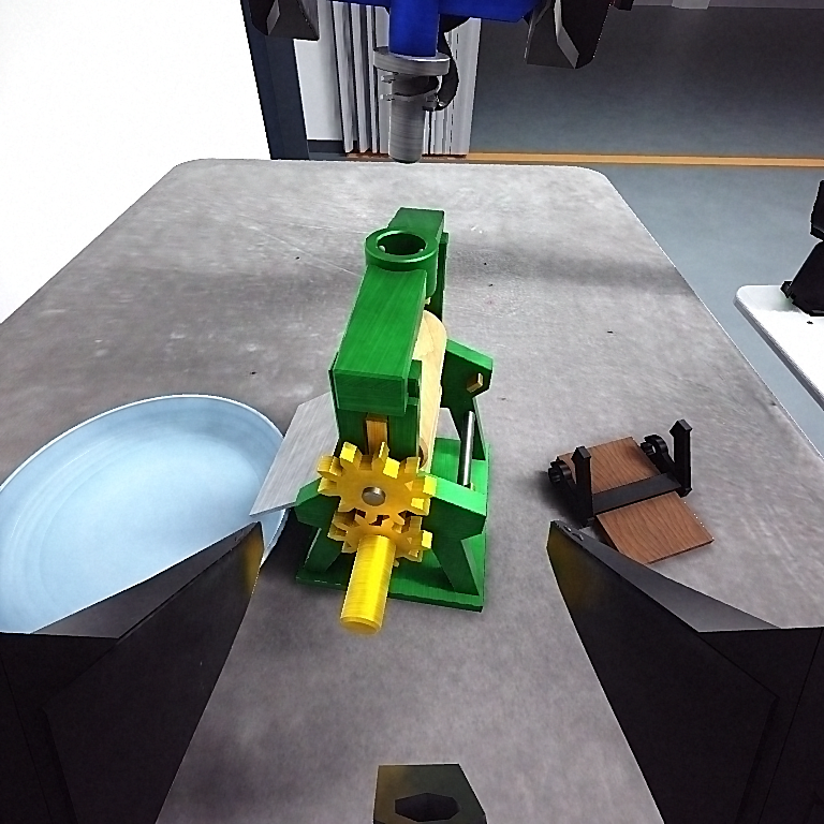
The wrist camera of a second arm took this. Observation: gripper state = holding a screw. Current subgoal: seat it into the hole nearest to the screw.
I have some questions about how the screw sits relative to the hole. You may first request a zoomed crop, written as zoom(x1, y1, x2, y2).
zoom(180, 0, 570, 390)
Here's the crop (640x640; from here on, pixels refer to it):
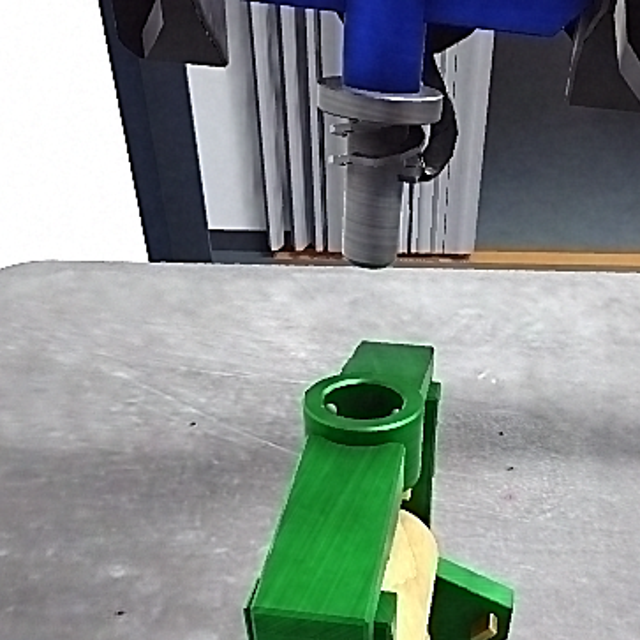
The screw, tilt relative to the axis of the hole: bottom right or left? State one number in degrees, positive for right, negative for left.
-4
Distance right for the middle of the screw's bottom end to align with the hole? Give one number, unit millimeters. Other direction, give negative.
-1
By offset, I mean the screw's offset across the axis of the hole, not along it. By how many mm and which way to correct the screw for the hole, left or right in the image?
1 mm left
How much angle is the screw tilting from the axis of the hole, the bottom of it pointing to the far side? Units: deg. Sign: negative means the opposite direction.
-1
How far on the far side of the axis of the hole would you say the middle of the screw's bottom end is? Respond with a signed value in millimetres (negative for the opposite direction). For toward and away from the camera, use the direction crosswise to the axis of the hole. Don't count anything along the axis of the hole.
3
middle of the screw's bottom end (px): [369, 262]
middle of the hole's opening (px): [363, 398]
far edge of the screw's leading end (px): [369, 253]
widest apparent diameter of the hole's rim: 83 px
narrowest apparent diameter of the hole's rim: 38 px
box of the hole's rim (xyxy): [322, 380, 404, 418]
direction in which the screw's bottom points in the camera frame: [-0.09, 0.70, 0.71]
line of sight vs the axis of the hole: 64°
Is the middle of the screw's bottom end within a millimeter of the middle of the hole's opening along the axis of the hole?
no
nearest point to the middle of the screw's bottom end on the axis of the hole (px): [363, 267]
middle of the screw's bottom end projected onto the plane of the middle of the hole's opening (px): [368, 392]
